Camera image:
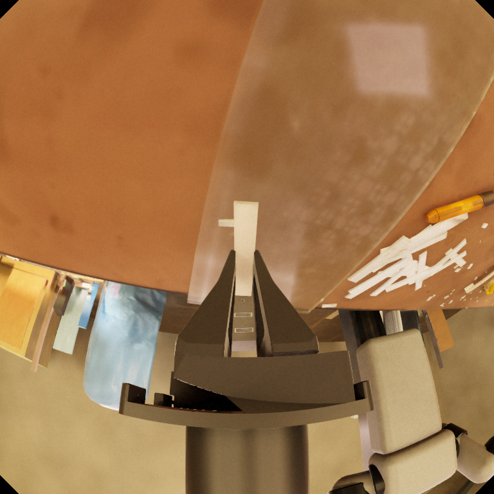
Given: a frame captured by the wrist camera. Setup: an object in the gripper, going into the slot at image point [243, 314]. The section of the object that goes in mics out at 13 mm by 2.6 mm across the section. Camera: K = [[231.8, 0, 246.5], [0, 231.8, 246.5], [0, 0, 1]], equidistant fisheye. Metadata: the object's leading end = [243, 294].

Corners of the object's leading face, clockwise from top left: [235, 292], [251, 293], [251, 296], [235, 295]
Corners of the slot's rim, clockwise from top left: [235, 313], [251, 312], [251, 316], [235, 316]
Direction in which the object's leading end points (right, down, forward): [-0.02, 0.72, 0.70]
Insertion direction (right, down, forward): [-0.01, 0.65, 0.76]
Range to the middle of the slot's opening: 20.5 cm
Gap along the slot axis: 2.6 cm
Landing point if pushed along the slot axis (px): [243, 308]
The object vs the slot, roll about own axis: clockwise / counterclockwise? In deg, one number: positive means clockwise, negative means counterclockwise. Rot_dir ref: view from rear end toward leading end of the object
+6
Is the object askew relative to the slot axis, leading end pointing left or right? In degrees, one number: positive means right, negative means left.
0
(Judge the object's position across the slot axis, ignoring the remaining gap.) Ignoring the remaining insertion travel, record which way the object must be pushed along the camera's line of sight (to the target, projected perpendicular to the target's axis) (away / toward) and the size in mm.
Toward, 6 mm
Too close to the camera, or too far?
Too far.
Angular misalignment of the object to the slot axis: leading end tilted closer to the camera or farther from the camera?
Closer
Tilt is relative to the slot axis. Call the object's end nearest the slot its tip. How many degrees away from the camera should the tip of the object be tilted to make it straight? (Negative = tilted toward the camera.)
5°
